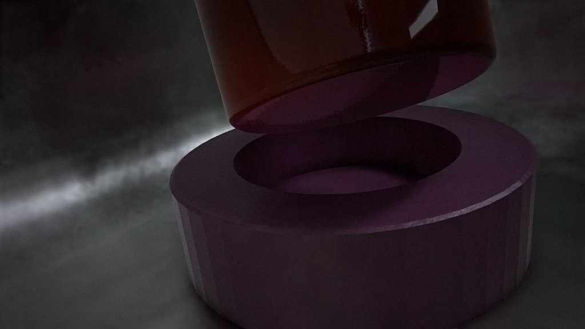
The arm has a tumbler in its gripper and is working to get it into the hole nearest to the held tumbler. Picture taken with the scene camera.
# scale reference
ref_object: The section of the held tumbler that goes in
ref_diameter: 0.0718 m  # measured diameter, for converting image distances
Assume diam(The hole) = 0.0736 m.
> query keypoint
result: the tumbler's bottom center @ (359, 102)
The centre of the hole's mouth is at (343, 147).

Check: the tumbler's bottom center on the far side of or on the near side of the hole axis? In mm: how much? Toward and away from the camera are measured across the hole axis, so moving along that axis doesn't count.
Near side, 26 mm
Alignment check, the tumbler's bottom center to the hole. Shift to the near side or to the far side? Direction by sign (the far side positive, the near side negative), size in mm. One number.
+26
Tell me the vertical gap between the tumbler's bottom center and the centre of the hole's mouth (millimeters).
21 mm
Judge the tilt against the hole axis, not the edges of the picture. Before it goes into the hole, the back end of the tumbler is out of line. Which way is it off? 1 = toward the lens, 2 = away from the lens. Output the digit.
2
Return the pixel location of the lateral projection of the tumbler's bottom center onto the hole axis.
(338, 84)
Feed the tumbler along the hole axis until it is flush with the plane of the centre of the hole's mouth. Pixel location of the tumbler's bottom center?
(364, 175)
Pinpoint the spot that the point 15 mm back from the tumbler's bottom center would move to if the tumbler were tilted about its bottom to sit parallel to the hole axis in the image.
(355, 44)
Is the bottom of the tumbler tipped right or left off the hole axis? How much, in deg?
Right, 9 deg
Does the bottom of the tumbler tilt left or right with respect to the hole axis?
Right
